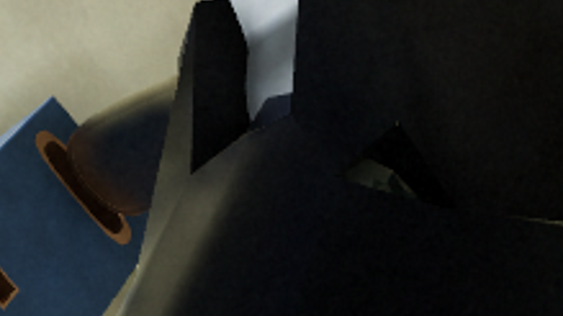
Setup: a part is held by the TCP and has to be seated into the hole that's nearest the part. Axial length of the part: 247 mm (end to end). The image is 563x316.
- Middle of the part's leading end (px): (91, 184)
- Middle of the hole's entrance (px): (83, 187)
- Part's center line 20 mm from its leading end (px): (133, 155)
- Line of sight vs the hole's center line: 53°
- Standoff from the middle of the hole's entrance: 2.3 mm
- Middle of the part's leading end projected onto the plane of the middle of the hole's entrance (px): (84, 190)

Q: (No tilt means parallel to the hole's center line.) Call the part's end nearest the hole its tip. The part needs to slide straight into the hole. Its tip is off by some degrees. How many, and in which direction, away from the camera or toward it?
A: 22 degrees, away from the camera.

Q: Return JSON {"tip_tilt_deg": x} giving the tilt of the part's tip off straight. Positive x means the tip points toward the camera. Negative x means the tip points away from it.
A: {"tip_tilt_deg": -22}
